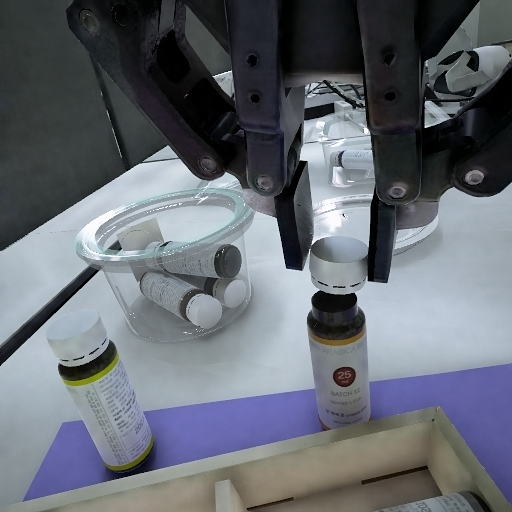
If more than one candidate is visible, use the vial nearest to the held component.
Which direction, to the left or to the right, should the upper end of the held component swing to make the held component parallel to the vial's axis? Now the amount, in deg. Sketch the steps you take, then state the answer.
Bottom at [338, 279]
10 mm back along its center line: [339, 256]
If it were straight, that would be at [336, 256]
The difference has a component of 3.0 px to the right
At about 2.75 px/mm, that's 3.0 / 2.75 = 1.1 mm
Its upper end leans asin(1.1 / 10) = 6° that way, so its bottom points to the left
Final answer: left, 6°

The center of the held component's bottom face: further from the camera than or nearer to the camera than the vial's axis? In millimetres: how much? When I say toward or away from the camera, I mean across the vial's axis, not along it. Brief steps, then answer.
Bottom at [338, 279], vial at [333, 299]
Gap along the axis ≈ 10.8 mm
Pushed straight on, it lands at [339, 302]
Its miss has a component of 3.9 px nearer to the camera
Scale that way ≈ 1.42 px/mm
Offset = 3.9 / 1.42 = 2.7 mm
Final answer: nearer, 2.7 mm

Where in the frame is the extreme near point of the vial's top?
[334, 312]

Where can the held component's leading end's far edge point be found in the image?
[336, 265]
